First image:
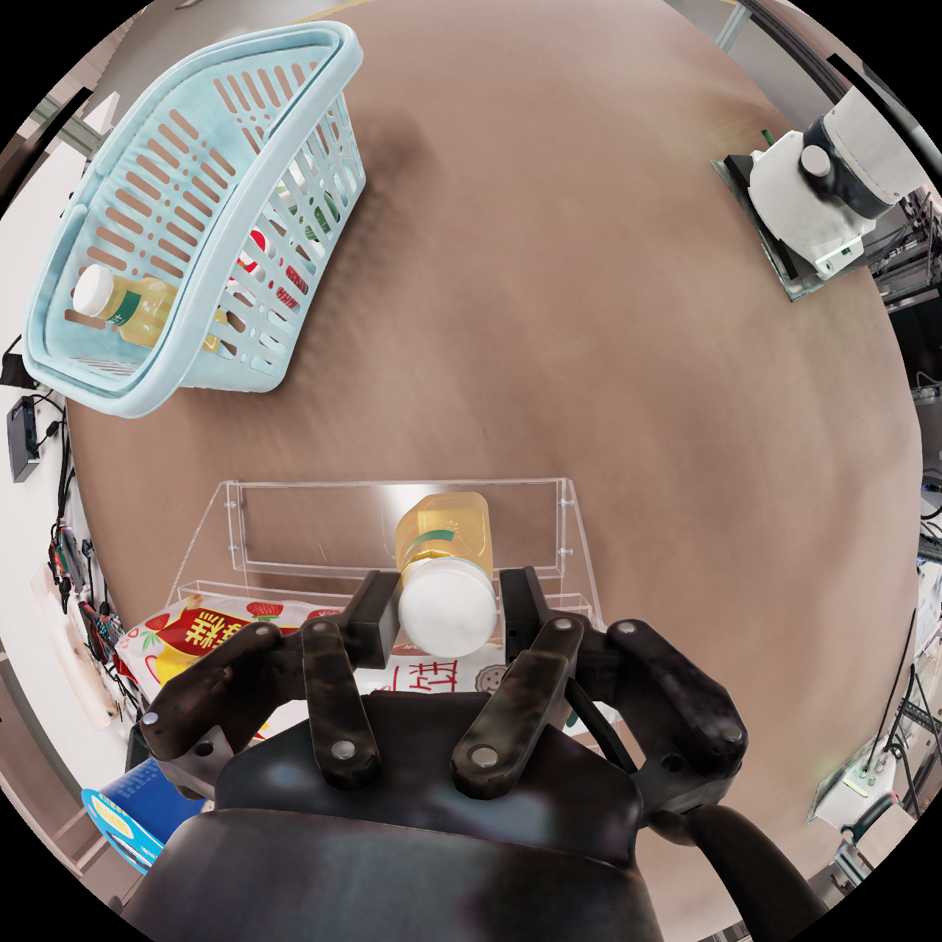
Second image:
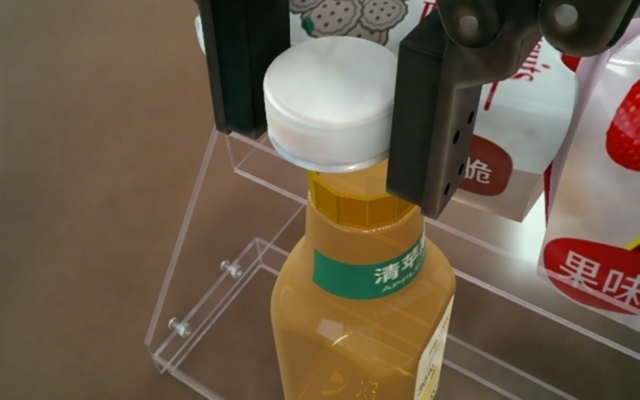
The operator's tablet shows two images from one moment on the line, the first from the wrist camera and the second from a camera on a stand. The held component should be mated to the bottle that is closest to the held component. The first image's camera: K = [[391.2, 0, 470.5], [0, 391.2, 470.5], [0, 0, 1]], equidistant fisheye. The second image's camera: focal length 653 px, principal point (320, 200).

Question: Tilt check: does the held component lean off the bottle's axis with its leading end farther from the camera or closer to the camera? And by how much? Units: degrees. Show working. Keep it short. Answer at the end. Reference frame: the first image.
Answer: Leading end at (449, 600)
10 mm back along its center line: (448, 609)
If it were straight, that would be at (448, 609)
The difference has a component of 0.2 px farther from the camera
At about 2.27 px/mm, that's 0.2 / 2.27 = 0.1 mm
Its back end leans asin(0.1 / 10) = 1° that way, so its leading end points closer to the camera
So: closer, 1 degree
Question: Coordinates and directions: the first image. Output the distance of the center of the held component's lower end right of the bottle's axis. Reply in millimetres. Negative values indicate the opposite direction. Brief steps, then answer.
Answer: Leading end at (449, 600), bottle at (431, 593)
Gap along the axis ≈ 8.4 mm
Pushed straight on, it lands at (451, 593)
Its miss has a component of 19.4 px right
Scale that way ≈ 2.27 px/mm
Offset = 19.4 / 2.27 = 8.5 mm
So: 8.5
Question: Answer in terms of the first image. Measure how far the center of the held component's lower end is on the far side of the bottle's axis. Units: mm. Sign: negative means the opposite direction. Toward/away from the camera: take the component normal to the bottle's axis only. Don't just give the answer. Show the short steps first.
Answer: The first image: leading end at (449, 600), bottle at (431, 593)
The second image: leading end at (337, 124), bottle at (364, 157)
Let g be the gap along the axis, d the offset away from the first image's camera, and s the offset to the right in the first image
s ≈ 8.5 mm
In the first image it looks 0.2 mm out along the axis: 0.37 g + 0.93 d - 0.06 s = 0.2
In the second image it looks 9.1 mm out along the axis: 0.71 g + 0.49 d + 0.51 s = 9.1
Solving: g = 8.5 mm, d = -2.6 mm
So: -2.6
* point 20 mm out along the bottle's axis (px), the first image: (425, 610)
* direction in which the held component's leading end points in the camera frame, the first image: [0.02, -0.05, 1.00]
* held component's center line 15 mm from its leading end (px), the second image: (335, 81)
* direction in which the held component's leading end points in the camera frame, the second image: [0.04, 0.67, 0.74]
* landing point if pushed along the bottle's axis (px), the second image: (337, 146)
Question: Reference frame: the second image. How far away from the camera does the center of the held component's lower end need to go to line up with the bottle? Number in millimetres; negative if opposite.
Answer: -4.6
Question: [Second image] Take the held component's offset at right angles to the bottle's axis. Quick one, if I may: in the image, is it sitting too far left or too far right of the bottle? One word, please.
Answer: left
